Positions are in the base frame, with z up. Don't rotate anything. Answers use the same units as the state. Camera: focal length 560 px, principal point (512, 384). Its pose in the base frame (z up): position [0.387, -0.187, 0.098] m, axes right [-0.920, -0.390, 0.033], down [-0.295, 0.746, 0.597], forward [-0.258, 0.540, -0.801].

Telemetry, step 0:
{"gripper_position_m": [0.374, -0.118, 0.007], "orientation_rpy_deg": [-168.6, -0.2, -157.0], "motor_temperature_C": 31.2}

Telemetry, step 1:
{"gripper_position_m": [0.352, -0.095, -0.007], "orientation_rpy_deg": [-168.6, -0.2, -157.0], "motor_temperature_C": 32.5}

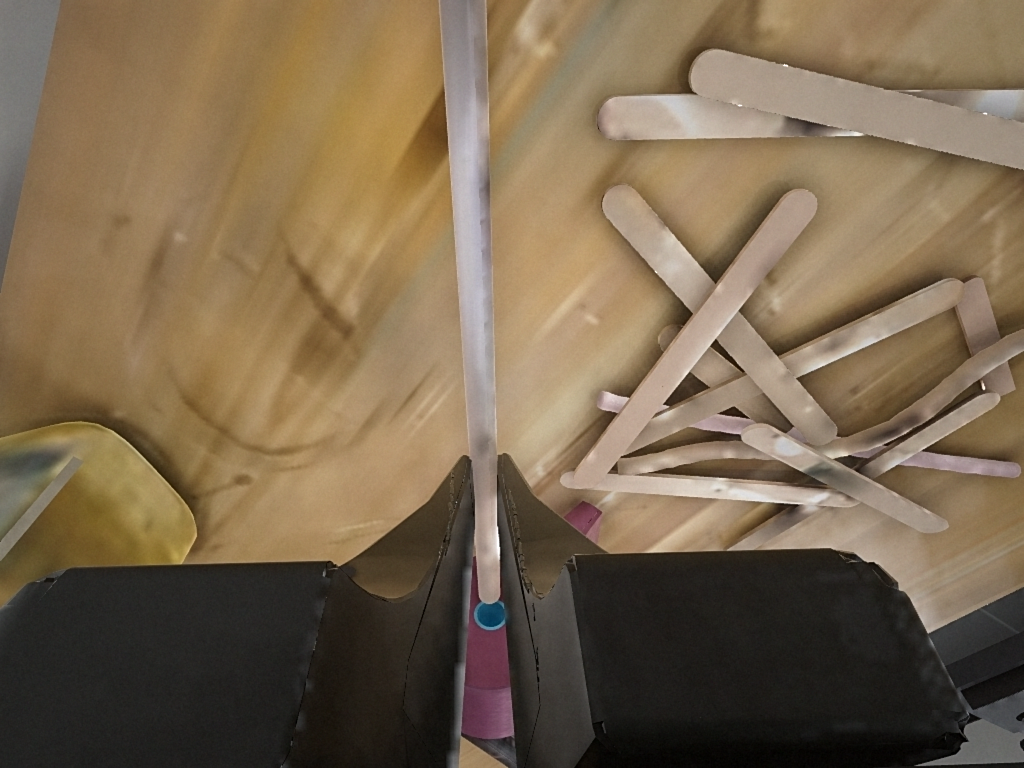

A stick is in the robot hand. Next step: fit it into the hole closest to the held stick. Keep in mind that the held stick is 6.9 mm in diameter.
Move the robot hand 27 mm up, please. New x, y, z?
[0.352, -0.095, 0.020]
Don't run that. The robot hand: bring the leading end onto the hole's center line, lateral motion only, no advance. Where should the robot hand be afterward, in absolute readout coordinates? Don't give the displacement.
[0.352, -0.095, -0.002]
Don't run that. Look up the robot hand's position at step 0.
[0.374, -0.118, 0.007]
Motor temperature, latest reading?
32.5 C
